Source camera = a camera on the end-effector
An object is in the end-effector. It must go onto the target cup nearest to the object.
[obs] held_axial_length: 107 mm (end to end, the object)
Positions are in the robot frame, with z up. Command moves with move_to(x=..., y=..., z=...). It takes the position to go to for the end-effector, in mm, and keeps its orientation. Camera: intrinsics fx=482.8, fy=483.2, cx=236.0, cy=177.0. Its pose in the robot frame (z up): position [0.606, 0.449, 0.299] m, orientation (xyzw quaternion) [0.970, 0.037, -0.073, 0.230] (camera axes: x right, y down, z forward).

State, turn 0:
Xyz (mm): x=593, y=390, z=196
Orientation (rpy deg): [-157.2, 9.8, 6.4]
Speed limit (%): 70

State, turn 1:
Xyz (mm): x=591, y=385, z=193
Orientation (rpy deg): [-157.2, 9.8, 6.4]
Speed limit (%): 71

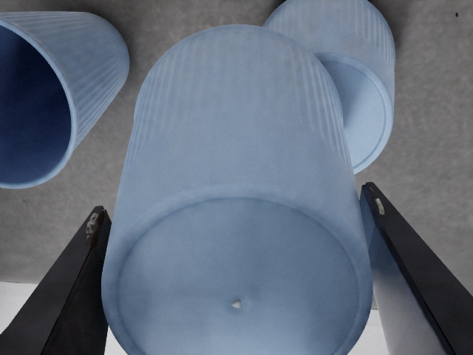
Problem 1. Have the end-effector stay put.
move_to(x=591, y=385, z=193)
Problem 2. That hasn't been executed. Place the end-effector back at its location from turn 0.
move_to(x=593, y=390, z=196)
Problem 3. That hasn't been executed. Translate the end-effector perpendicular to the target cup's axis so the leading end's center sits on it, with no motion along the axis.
move_to(x=624, y=389, z=193)
